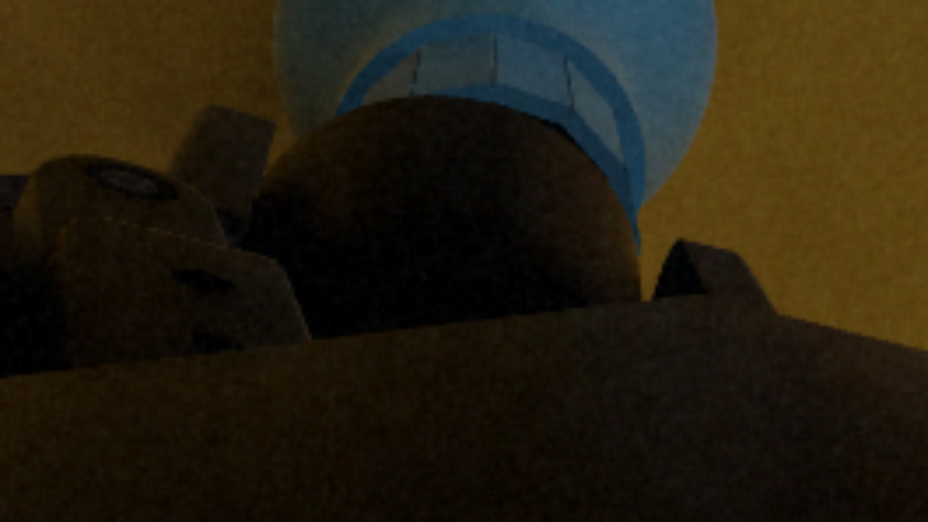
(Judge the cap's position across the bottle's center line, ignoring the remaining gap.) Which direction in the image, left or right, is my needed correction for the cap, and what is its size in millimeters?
Right, 4.1 mm
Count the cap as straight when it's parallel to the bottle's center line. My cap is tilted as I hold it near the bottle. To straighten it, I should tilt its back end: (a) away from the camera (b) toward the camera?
b
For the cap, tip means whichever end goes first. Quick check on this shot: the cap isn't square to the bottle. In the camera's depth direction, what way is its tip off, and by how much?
Toward the camera, 8°
